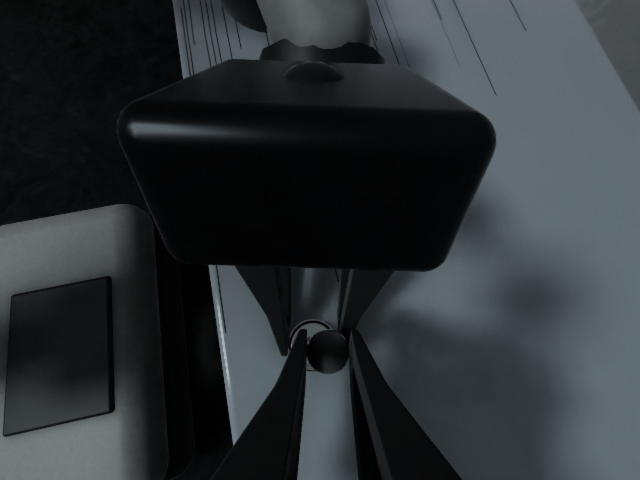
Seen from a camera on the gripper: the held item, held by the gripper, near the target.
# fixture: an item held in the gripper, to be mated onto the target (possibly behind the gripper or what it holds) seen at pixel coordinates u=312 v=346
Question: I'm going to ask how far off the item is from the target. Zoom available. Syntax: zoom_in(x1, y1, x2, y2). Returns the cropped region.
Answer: zoom_in(260, 290, 390, 420)
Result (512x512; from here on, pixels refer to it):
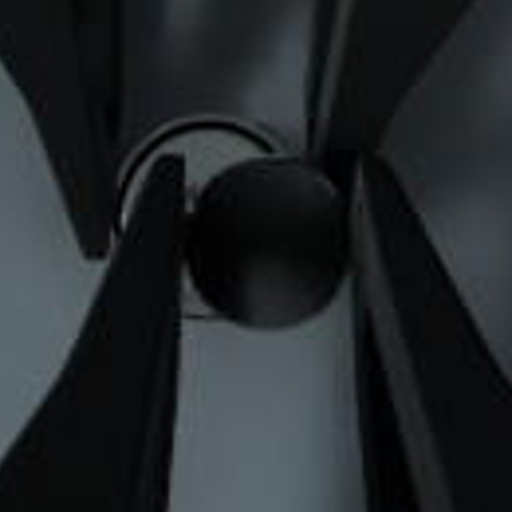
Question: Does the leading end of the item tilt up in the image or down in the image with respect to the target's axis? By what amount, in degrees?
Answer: Can't tell exactly from this view: somewhere between 25° up and 14° down. A closer look or another angle would help.
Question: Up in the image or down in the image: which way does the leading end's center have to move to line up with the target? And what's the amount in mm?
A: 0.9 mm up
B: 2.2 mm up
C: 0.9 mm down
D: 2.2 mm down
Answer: D
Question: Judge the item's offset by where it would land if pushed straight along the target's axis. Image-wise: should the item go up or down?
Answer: Down
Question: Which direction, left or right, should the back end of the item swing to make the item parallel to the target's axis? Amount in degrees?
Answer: Unclear from this view: probably between 15° left and 27° right. A closer look or another angle would help.
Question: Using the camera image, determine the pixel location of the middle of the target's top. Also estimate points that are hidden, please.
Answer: (207, 223)
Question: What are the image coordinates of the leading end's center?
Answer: (266, 236)
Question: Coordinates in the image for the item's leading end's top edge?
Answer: (266, 151)
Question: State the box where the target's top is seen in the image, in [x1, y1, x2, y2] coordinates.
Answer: [120, 132, 294, 317]
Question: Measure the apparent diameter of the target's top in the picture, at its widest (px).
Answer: 186
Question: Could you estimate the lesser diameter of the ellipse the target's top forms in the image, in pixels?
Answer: 173
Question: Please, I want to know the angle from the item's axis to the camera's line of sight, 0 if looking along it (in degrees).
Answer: 16
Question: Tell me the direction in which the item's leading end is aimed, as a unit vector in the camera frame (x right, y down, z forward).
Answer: [-0.01, 0.11, 0.99]
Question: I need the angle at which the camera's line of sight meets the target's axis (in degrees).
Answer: 8
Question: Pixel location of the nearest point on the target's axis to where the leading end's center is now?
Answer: (204, 256)
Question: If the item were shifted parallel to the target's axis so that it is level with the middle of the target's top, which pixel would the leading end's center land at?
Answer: (259, 207)
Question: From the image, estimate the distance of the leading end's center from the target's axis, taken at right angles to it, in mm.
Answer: 7.8
